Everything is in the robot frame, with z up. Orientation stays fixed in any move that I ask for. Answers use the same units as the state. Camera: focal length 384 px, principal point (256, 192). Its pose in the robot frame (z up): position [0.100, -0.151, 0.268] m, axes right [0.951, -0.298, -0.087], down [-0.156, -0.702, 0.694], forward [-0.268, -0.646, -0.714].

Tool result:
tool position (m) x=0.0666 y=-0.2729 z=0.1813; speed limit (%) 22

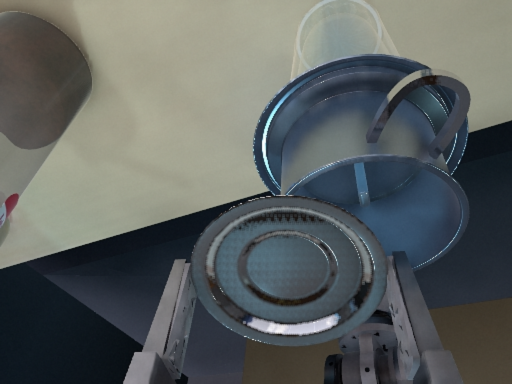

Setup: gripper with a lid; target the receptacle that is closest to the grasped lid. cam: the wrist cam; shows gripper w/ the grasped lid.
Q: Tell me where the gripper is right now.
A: x=0.0666 y=-0.2729 z=0.1813
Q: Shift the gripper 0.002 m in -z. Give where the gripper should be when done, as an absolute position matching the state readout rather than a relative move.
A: x=0.0666 y=-0.2729 z=0.1793
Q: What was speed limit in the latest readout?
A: 22%
